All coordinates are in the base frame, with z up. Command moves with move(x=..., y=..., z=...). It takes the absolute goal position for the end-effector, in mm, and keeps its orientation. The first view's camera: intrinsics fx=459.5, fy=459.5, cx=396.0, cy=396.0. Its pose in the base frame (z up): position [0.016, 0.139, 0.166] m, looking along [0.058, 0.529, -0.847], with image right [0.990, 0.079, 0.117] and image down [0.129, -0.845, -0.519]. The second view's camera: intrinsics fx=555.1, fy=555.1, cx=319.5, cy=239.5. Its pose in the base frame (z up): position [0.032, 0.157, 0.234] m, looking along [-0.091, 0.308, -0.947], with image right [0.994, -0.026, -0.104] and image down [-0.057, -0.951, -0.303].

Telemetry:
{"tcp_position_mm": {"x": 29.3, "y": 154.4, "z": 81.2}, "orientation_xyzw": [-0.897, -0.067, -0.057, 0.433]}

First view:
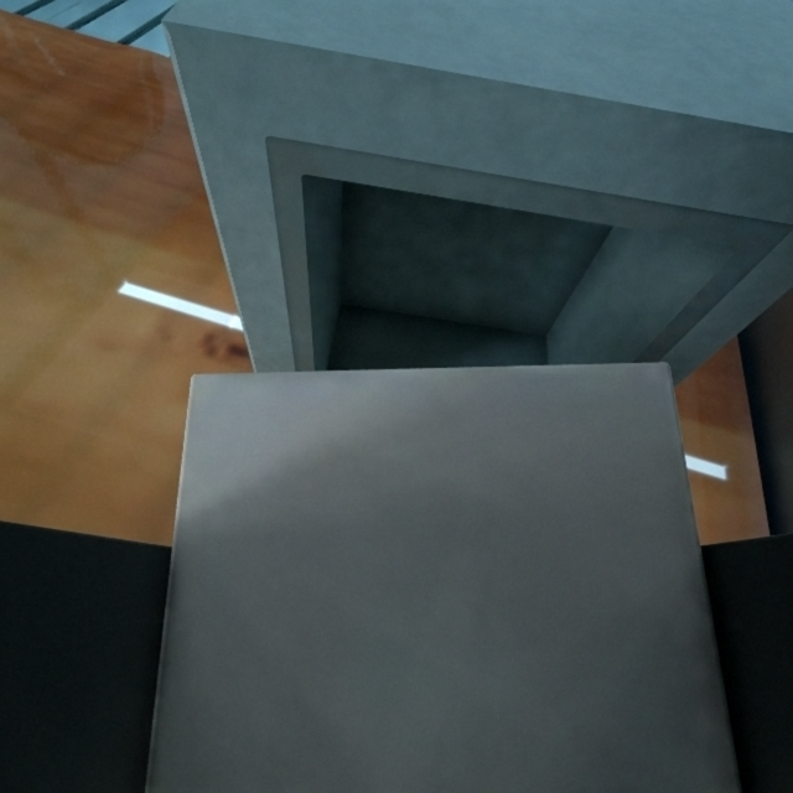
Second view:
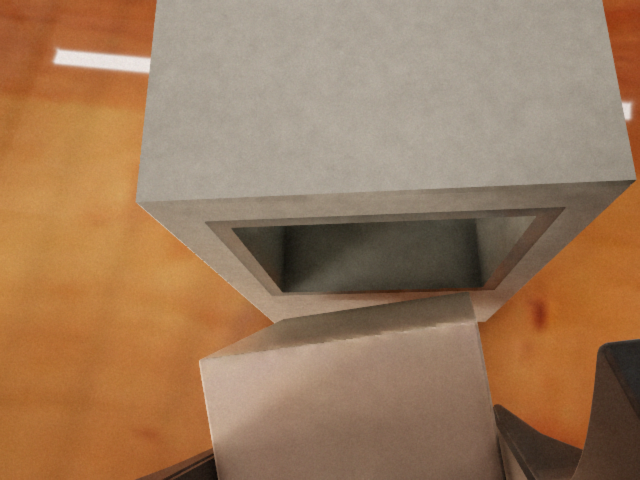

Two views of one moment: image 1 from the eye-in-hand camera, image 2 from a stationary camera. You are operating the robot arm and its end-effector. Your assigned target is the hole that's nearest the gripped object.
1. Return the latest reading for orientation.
[-0.897, -0.067, -0.057, 0.433]
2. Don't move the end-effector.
move(x=29.3, y=154.4, z=81.2)
